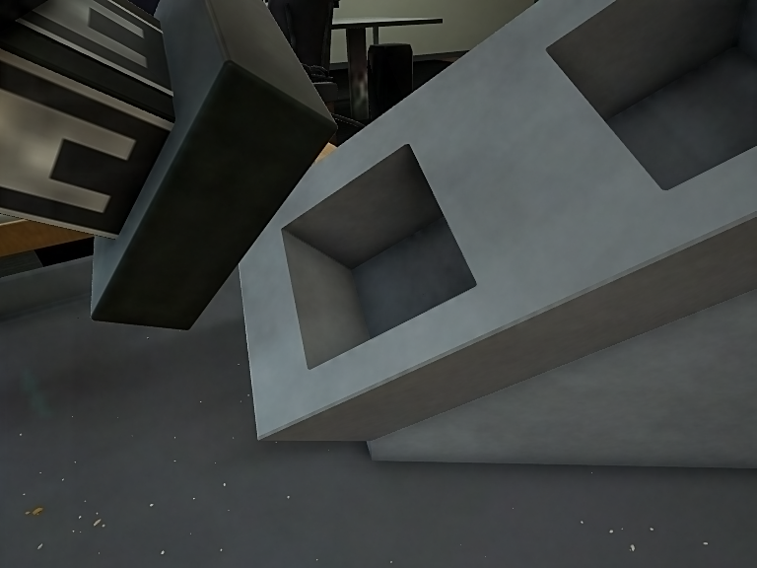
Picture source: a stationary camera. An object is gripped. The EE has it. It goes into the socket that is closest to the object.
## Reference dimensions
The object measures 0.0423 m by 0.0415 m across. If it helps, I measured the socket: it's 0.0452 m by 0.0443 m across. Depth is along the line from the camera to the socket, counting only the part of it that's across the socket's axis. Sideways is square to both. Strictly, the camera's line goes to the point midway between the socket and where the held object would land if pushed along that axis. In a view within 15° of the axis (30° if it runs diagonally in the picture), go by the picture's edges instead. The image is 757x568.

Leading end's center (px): (231, 160)
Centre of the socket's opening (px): (361, 251)
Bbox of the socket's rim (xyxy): [280, 139, 477, 371]
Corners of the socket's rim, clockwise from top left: (280, 228), (411, 139), (477, 286), (306, 371)
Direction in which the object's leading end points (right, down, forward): [0.69, 0.18, 0.70]
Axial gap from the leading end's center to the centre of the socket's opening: 40.0 mm
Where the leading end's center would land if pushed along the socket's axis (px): (361, 250)
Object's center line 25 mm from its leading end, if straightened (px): (63, 44)

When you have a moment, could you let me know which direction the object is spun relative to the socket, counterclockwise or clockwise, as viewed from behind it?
Counterclockwise

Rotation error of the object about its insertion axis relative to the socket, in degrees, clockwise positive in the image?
-7

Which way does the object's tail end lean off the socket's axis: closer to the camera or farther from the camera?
Farther

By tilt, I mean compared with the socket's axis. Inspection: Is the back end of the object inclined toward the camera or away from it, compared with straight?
The back end is inclined 7° away from the camera.

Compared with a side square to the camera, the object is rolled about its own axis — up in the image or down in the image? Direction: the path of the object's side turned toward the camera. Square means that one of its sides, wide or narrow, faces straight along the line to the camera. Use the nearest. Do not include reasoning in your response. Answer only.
Down

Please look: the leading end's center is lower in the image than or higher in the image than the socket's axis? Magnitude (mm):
Higher, 0.4 mm

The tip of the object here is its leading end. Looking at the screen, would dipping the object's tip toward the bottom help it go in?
Yes

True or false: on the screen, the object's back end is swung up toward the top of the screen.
False
